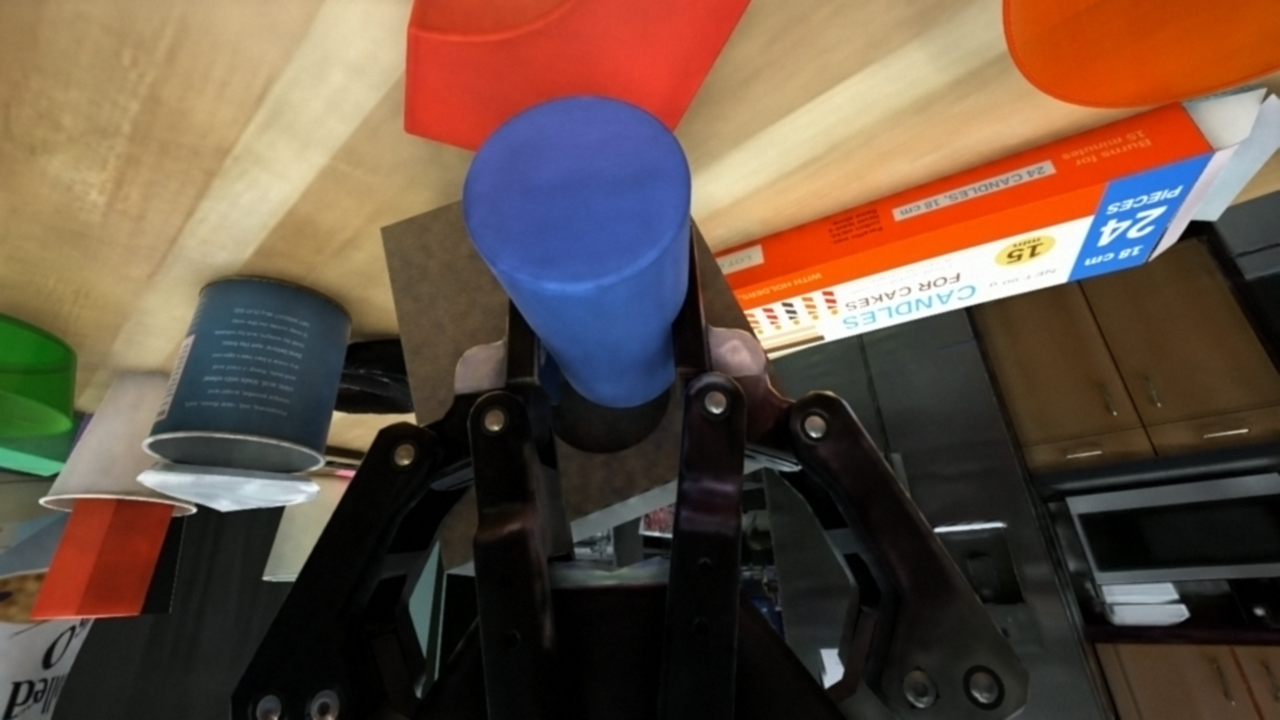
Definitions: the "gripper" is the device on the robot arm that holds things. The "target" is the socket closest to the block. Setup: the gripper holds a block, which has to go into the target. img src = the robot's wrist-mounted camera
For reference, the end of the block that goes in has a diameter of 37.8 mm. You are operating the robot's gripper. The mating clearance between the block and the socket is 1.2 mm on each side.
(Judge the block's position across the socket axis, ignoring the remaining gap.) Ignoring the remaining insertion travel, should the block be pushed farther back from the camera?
No.

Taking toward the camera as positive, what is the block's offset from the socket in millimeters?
-7.6 mm

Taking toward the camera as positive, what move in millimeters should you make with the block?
7.6 mm

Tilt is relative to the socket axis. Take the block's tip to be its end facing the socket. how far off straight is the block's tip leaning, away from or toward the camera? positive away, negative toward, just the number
+6°

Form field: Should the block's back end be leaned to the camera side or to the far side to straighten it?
The back end should be leaned 6° to the far side.

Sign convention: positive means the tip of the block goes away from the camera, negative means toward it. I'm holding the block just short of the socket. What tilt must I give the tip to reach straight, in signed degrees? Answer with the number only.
-6

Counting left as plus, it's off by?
-9.1 mm
